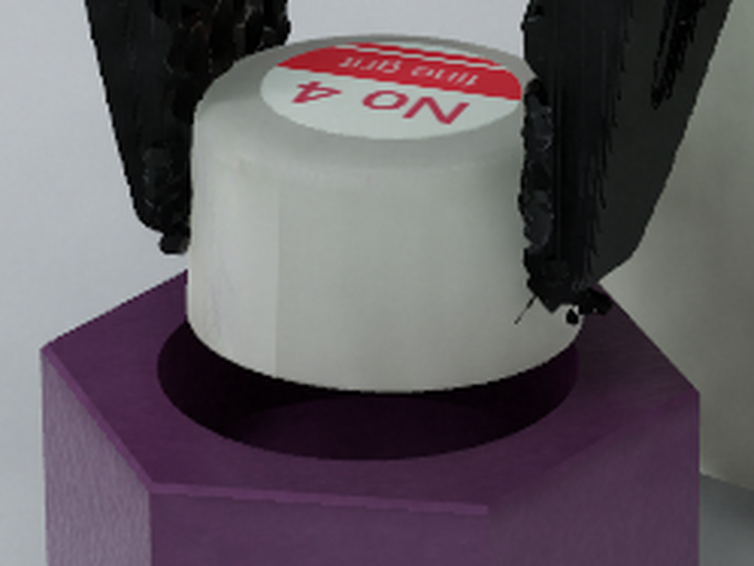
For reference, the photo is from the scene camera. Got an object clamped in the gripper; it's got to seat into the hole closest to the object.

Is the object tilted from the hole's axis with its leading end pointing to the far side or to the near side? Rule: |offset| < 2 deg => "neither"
near side
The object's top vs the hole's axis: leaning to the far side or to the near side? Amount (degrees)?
3 deg to the far side
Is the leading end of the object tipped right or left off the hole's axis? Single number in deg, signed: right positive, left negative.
-1
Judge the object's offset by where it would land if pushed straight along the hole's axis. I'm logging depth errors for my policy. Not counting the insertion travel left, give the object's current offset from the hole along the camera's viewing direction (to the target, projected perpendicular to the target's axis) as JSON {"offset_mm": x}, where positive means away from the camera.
{"offset_mm": 3.2}
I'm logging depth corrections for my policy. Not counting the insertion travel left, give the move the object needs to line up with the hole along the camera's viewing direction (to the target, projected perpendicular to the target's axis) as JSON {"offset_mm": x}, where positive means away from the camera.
{"offset_mm": -3.2}
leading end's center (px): [384, 315]
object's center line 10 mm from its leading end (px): [386, 194]
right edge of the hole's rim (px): [579, 362]
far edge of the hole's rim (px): [367, 272]
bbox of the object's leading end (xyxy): [188, 241, 581, 393]
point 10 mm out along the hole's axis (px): [367, 246]
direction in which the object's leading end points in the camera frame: [-0.03, 0.92, 0.40]
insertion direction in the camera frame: [0.00, 0.89, 0.46]
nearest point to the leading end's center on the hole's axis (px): [368, 334]
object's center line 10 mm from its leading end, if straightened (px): [383, 197]
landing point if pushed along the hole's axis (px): [385, 345]
